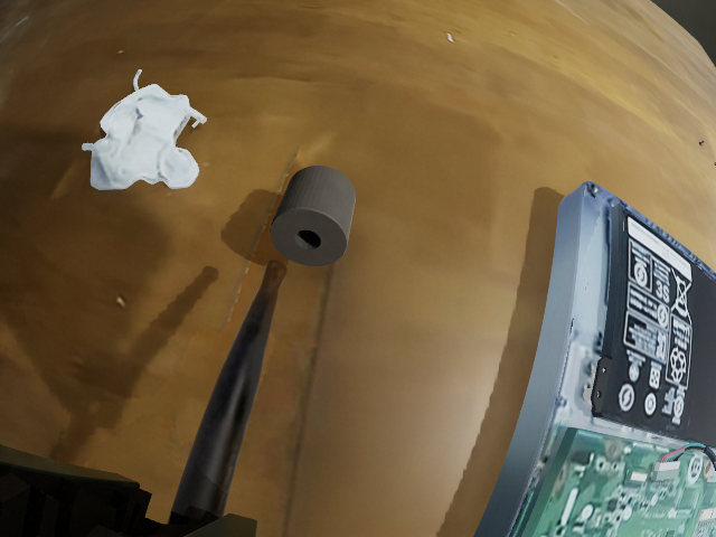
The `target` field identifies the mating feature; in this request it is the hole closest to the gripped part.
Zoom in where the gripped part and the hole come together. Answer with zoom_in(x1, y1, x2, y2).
zoom_in(150, 150, 400, 400)
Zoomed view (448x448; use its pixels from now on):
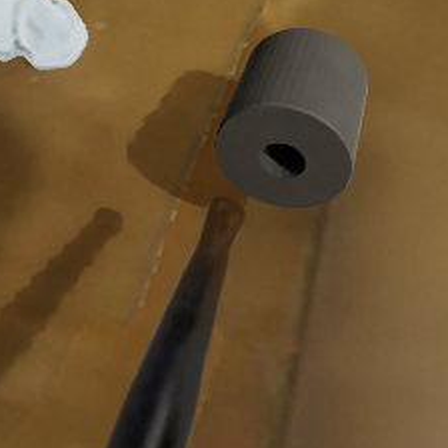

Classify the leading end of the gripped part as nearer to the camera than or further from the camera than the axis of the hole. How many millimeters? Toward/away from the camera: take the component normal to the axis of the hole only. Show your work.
Leading end at (226, 212), hole at (282, 161)
Gap along the axis ≈ 14.0 mm
Pushed straight in, it lands at (251, 139)
Its miss has a component of 11.4 px nearer to the camera
Scale that way ≈ 4.89 px/mm
Offset = 11.4 / 4.89 = 2.3 mm
Answer: Nearer, 2.3 mm

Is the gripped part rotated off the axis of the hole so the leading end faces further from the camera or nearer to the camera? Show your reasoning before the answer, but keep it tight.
If it were straight, the gripped part would be seen about 52° from end-on
It's seen about 42° from end-on
Its back end leans 52 - 42 = 10° nearer to the camera, so its leading end points further from the camera
Answer: Further

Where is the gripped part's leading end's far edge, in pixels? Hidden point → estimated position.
(222, 227)

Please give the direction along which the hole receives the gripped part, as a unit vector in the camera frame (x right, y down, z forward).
[0.11, -0.74, 0.66]

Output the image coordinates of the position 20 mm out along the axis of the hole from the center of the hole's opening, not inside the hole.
(250, 271)

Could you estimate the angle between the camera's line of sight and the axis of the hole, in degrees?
46°

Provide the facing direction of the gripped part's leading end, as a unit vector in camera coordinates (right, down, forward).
[0.07, -0.62, 0.78]
